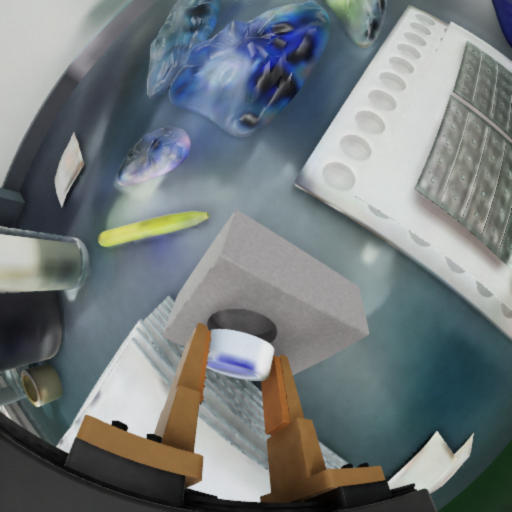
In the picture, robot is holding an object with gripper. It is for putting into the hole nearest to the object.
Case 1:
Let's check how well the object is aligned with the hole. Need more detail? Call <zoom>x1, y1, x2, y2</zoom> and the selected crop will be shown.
<zoom>190, 270, 310, 390</zoom>
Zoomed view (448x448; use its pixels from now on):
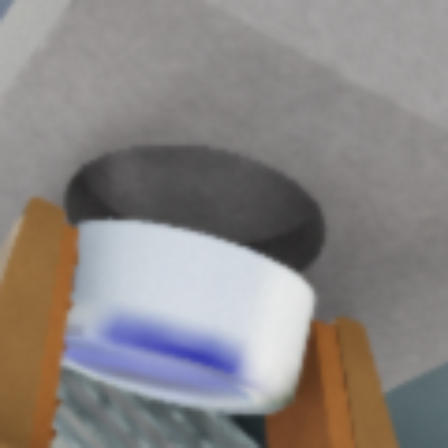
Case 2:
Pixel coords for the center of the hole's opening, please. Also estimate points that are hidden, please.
(193, 226)
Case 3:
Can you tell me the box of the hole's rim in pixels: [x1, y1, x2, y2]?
[64, 143, 326, 292]
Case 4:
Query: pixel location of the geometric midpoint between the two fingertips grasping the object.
(180, 307)
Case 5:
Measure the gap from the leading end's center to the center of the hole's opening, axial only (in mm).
6.9 mm
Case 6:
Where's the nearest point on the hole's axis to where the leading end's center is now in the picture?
(186, 273)
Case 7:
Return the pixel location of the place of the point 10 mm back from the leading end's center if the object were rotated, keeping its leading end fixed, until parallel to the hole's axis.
(175, 347)
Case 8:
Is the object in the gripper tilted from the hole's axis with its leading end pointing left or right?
Right
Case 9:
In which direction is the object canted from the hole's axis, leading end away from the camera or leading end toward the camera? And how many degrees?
Toward, 13°
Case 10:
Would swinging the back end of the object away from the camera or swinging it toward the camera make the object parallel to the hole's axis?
Toward
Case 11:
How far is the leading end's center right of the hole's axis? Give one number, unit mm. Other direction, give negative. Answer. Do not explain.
0.2
